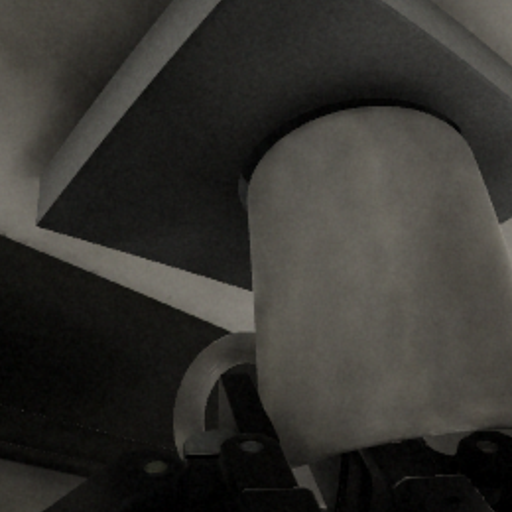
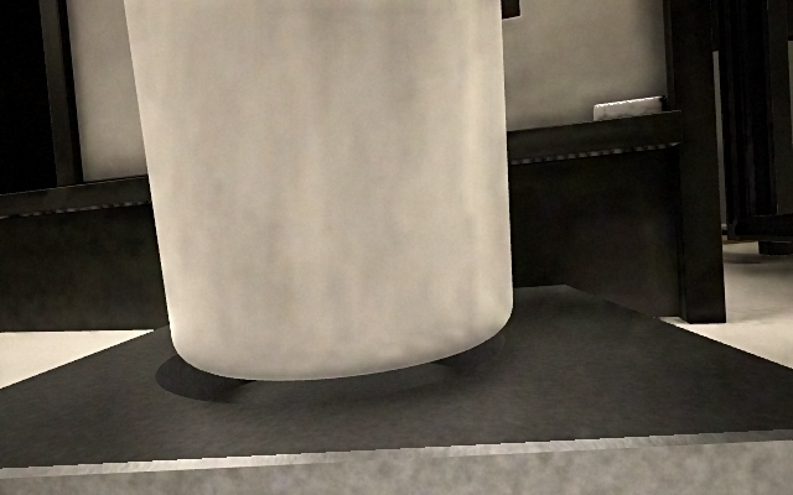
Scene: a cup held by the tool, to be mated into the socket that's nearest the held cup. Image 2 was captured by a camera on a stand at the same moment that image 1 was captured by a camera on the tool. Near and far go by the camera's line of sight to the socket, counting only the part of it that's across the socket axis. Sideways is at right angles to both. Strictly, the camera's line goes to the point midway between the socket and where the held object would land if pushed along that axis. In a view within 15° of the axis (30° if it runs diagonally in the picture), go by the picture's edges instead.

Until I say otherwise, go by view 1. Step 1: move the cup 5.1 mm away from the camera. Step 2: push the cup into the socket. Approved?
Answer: Yes. It's already straight, so go ahead.
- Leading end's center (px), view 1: (359, 177)
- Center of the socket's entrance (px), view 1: (357, 182)
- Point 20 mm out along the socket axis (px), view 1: (369, 241)
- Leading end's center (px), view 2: (350, 335)
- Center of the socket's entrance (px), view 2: (338, 343)
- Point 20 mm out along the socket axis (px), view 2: (330, 246)
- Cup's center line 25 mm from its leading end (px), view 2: (339, 209)
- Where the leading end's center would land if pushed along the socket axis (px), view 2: (351, 346)
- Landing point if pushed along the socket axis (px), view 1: (358, 170)
